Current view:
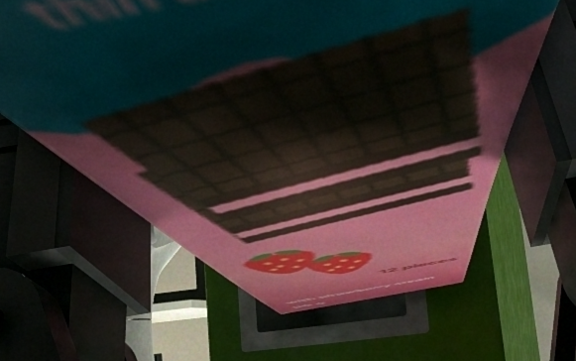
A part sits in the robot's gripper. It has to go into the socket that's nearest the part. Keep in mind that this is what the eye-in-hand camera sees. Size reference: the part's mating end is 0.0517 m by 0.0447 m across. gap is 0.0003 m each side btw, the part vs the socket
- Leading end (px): (360, 221)
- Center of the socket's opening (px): (323, 252)
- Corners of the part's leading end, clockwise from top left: (261, 163), (435, 133), (465, 283), (280, 315)
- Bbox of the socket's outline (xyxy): [247, 166, 408, 332]
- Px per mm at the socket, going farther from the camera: 2.8
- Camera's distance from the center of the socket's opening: 21.6 cm
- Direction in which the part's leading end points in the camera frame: [0.05, 0.27, 0.96]
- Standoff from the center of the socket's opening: 16 mm
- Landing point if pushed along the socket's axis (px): (382, 227)
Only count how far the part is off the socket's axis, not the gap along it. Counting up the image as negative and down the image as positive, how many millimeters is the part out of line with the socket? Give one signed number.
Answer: -11 mm
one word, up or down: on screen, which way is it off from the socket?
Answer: up
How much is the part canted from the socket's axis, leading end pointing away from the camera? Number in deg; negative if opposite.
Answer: 18
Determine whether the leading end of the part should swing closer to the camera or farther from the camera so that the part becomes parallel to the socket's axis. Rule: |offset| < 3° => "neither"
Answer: Closer
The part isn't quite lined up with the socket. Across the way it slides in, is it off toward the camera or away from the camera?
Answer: toward
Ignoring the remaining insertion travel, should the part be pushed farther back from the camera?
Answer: Yes.
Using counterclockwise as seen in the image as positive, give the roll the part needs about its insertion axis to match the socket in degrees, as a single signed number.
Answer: -5
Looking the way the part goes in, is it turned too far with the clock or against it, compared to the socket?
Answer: Against it
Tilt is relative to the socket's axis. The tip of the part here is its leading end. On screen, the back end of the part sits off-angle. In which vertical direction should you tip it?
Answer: Down
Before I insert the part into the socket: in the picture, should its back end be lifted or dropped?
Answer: Dropped
